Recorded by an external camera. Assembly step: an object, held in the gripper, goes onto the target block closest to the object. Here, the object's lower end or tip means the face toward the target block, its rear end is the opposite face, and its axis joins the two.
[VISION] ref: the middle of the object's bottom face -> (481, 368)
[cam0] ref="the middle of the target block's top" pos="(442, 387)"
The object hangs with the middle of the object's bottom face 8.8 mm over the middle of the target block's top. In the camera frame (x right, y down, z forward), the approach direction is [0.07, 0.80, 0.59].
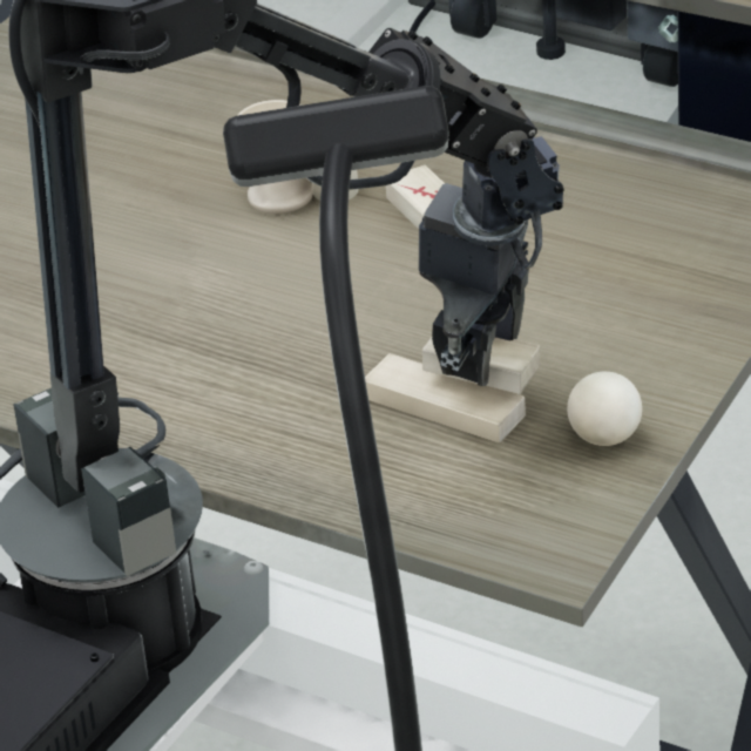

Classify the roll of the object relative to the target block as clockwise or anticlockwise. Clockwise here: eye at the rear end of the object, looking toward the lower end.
Anticlockwise

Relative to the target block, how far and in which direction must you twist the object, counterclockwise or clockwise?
Twist it 8° clockwise.

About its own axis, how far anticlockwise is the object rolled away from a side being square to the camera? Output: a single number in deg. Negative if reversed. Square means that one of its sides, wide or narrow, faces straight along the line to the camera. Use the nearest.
-22

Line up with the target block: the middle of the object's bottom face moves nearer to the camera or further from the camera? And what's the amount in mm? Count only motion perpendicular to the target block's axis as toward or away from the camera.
Nearer, 4.6 mm

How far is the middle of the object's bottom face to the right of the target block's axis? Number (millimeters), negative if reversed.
22.3

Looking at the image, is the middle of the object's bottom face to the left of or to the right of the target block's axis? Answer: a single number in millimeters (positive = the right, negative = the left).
22.3

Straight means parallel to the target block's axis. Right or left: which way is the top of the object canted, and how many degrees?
Right, 2 degrees

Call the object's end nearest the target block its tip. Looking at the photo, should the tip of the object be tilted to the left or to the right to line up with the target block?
To the right.

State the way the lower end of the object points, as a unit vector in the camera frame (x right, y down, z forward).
[0.03, 0.80, 0.60]

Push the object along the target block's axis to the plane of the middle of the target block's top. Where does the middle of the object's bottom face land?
(481, 380)

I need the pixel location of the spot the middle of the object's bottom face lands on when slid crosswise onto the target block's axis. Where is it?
(441, 375)
